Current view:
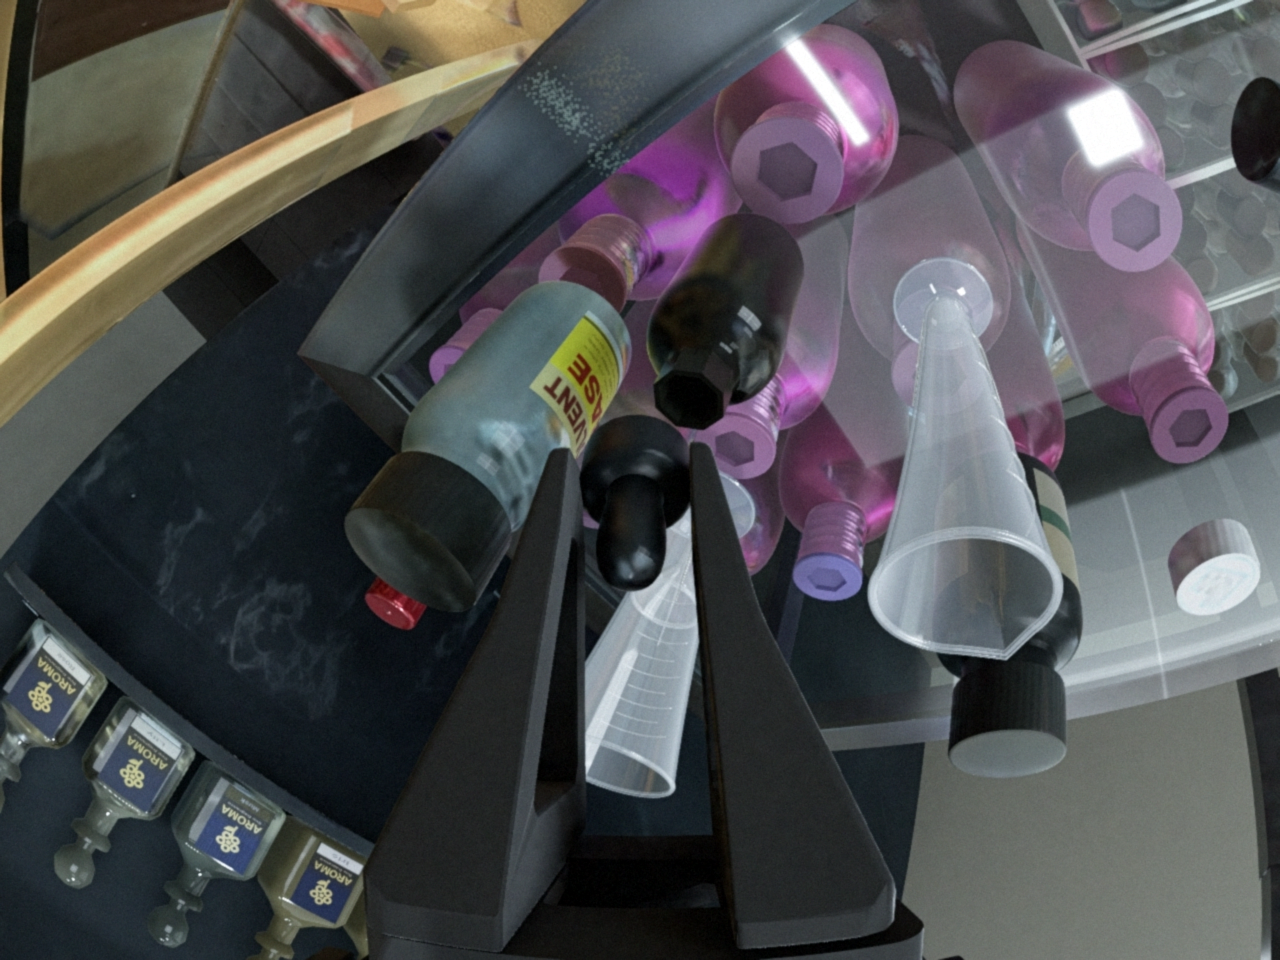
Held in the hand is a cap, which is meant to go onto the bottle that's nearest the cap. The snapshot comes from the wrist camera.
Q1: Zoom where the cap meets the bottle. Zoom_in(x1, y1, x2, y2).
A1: zoom_in(470, 320, 830, 680)
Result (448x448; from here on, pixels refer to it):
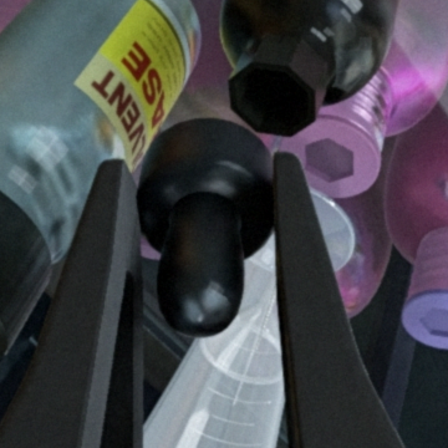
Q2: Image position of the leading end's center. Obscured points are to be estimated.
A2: (208,172)
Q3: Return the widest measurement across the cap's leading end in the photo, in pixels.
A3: 134
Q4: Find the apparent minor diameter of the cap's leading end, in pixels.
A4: 112
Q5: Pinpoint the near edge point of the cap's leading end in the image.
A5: (229,117)
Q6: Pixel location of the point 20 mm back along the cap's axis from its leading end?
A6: (203,249)
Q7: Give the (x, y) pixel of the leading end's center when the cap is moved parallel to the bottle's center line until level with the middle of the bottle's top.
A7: (243,100)
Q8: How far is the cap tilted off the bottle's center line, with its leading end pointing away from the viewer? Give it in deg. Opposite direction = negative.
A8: 15
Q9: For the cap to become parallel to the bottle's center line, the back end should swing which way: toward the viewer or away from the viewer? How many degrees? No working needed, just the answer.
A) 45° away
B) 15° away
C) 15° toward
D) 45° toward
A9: B
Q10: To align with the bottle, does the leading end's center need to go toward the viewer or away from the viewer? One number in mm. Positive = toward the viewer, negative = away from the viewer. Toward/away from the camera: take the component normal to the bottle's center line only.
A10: 2.9
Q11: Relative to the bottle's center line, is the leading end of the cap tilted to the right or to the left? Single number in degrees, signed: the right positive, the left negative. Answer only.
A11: -12
